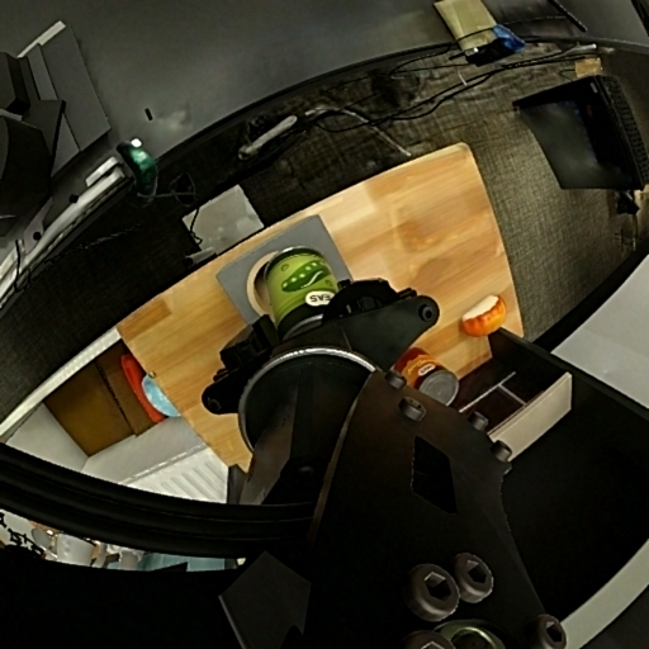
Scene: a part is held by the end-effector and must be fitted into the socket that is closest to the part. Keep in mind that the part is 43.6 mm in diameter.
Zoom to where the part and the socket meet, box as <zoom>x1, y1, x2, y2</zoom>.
<zoom>220, 180, 380, 340</zoom>
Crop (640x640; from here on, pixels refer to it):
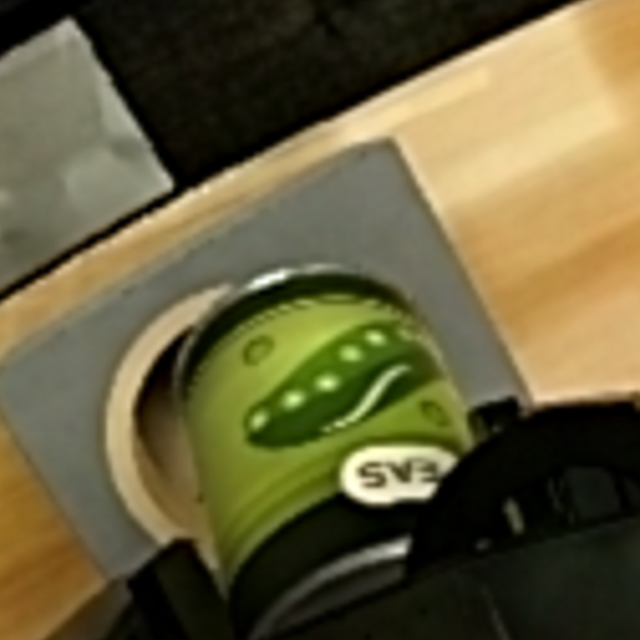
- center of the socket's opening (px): (255, 431)
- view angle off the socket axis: 11.7°
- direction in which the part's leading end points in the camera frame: [-0.28, -0.75, 0.60]
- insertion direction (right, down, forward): [-0.20, -0.30, 0.93]
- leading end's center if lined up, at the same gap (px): (262, 449)

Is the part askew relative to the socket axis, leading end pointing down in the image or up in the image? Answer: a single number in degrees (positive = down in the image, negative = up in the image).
-32.0

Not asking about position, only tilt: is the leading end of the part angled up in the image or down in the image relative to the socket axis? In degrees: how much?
32.0° up

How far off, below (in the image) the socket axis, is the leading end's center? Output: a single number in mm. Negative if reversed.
-14

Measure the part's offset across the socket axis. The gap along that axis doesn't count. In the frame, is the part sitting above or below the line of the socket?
Above

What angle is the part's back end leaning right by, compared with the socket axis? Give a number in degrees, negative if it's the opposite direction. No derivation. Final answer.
6.5
